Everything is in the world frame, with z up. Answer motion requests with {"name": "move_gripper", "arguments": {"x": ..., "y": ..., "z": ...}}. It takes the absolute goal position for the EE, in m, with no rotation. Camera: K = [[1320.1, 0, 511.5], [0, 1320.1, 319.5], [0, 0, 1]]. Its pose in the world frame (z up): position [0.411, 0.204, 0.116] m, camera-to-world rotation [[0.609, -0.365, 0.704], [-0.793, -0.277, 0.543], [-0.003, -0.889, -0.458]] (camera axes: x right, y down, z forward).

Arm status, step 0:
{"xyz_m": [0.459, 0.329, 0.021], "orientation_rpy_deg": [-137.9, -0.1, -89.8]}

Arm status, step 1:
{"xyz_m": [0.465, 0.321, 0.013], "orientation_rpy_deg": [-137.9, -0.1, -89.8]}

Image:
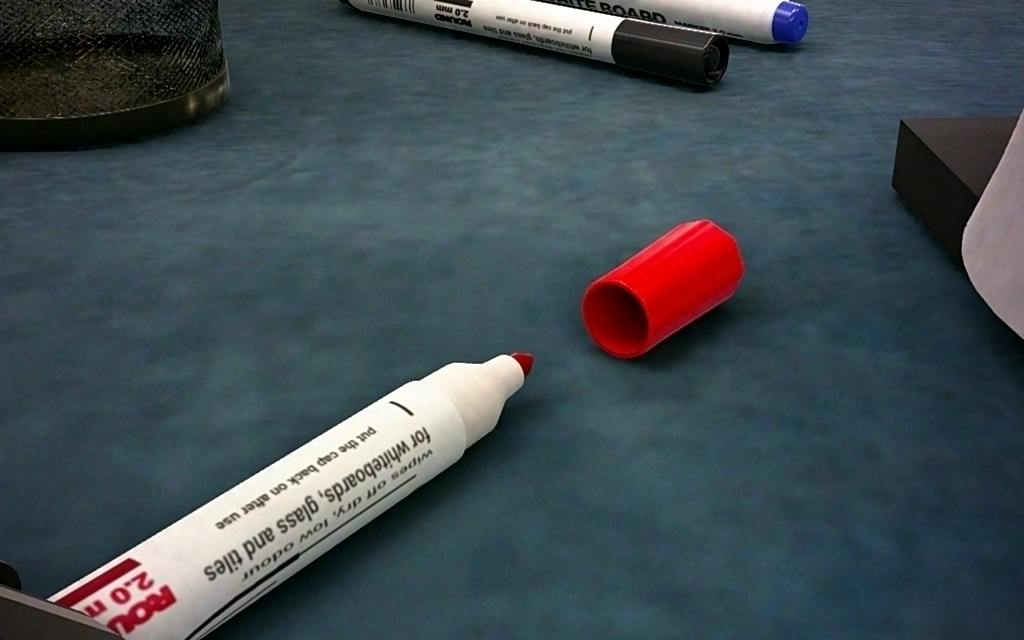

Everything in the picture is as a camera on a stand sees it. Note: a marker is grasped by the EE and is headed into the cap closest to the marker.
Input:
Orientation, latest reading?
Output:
[-137.9, -0.1, -89.8]
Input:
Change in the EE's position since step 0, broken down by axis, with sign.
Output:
[0.006, -0.008, -0.008]
